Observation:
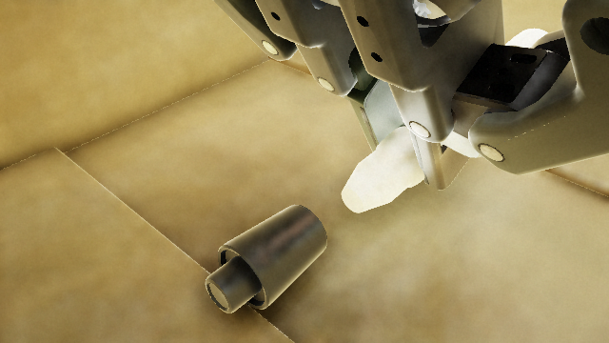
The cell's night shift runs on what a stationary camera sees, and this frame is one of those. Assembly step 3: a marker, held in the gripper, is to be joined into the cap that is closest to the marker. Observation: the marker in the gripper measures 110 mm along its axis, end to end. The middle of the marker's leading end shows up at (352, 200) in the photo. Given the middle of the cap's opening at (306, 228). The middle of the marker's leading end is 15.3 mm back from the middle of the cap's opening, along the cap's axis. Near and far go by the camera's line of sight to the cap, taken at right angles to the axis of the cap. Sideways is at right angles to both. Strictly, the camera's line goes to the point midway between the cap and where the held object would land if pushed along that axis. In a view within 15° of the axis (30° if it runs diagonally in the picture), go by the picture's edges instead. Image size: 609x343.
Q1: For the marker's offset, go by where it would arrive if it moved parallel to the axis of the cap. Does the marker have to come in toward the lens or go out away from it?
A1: out
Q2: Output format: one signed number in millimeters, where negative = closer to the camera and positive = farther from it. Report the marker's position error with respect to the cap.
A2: -3
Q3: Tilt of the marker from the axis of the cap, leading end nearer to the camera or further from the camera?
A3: further
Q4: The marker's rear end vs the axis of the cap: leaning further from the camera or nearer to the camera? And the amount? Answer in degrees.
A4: nearer, 4°
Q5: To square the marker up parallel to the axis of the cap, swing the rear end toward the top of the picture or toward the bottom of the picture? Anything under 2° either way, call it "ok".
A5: ok
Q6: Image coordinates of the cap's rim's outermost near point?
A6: (317, 219)
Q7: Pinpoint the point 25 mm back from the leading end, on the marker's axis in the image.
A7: (405, 157)
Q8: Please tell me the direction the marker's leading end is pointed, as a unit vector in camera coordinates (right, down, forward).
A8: [-0.70, 0.50, -0.51]
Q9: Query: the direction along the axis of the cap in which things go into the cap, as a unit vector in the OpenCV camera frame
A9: [-0.68, 0.46, -0.57]
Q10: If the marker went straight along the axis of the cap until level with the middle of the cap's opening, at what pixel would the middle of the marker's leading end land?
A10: (315, 229)
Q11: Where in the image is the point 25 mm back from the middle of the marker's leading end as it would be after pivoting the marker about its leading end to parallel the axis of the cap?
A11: (403, 160)
